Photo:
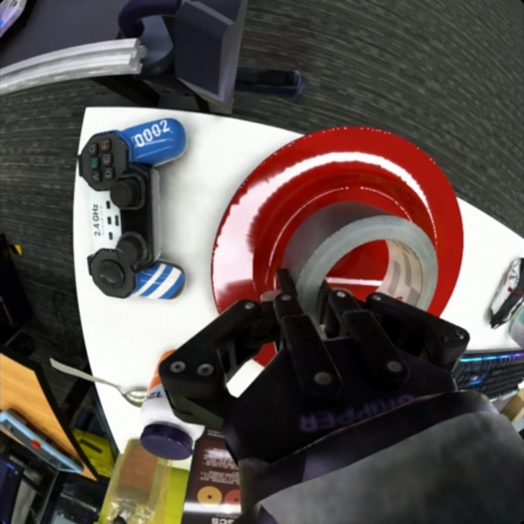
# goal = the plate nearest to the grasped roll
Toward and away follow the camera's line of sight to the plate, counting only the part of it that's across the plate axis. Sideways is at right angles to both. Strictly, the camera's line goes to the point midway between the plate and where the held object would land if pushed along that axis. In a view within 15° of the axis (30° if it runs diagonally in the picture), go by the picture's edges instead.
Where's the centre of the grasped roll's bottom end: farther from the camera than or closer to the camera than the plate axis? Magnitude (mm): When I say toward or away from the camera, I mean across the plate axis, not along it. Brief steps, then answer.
Leading end at [347, 267], plate at [358, 280]
Gap along the axis ≈ 20.7 mm
Pushed straight in, it lands at [338, 258]
Its miss has a component of 30.3 px closer to the camera
Scale that way ≈ 0.97 px/mm
Offset = 30.3 / 0.97 = 31.2 mm
Answer: 31.2 mm closer
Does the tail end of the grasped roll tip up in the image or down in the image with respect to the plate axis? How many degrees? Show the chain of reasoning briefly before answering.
Leading end at [347, 267]
30 mm back along its center line: [363, 284]
If it were straight, that would be at [363, 283]
The difference has a component of 0.2 px down in the image
At about 1.49 px/mm, that's 0.2 / 1.49 = 0.1 mm
Its tail end leans asin(0.1 / 30) = 0° that way
Answer: 0 deg
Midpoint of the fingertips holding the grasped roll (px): [296, 280]
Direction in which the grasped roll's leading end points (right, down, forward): [-0.07, -0.37, 0.93]
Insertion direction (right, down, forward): [-0.05, -0.35, 0.93]
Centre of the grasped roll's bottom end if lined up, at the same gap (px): [368, 291]
